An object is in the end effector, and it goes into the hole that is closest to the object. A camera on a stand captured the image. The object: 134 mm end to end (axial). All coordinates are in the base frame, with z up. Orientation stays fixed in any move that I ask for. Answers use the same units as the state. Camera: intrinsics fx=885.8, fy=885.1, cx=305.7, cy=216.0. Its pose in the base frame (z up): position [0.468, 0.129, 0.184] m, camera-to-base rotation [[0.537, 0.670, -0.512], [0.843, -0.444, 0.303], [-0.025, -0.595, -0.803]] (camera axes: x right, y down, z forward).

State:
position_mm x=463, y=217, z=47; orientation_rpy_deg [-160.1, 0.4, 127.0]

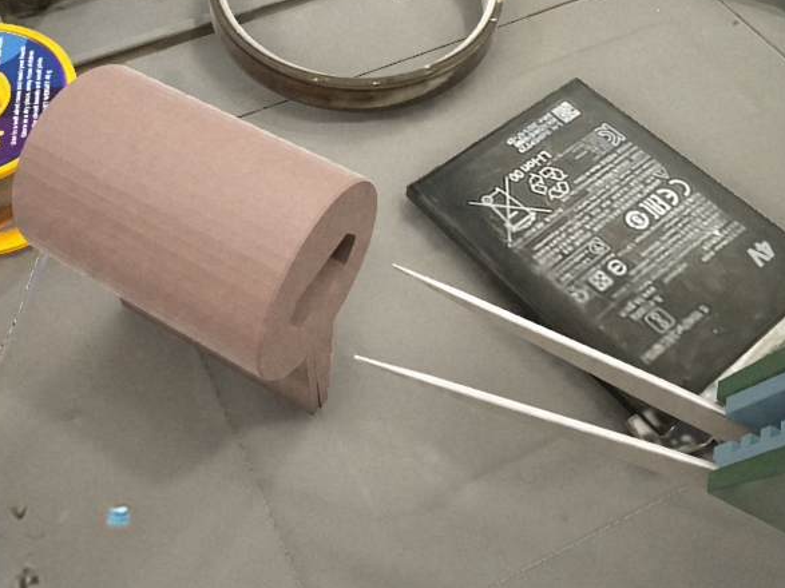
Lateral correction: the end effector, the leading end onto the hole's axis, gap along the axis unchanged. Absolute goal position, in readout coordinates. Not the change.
x=463, y=217, z=47
